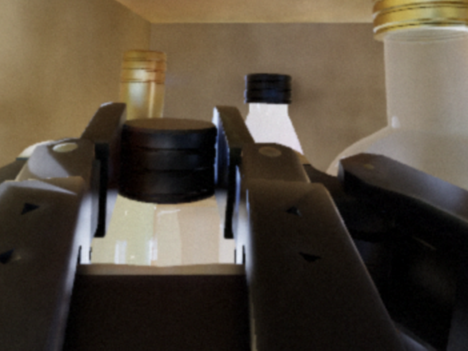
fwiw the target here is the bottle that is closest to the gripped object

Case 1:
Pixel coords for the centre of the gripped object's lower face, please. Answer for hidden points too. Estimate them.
[166, 188]
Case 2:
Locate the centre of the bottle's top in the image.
[197, 208]
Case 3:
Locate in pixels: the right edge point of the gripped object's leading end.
[217, 189]
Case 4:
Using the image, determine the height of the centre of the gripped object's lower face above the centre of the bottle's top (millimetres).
5
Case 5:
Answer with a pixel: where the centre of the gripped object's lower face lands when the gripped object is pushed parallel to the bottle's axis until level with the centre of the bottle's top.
[165, 207]
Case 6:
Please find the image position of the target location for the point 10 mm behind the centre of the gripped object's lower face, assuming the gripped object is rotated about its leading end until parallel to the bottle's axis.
[168, 153]
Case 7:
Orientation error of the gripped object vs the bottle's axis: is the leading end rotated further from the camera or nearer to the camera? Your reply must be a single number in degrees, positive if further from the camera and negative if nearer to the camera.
4
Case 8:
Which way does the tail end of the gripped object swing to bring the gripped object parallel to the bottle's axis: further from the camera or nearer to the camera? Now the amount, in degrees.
4° further
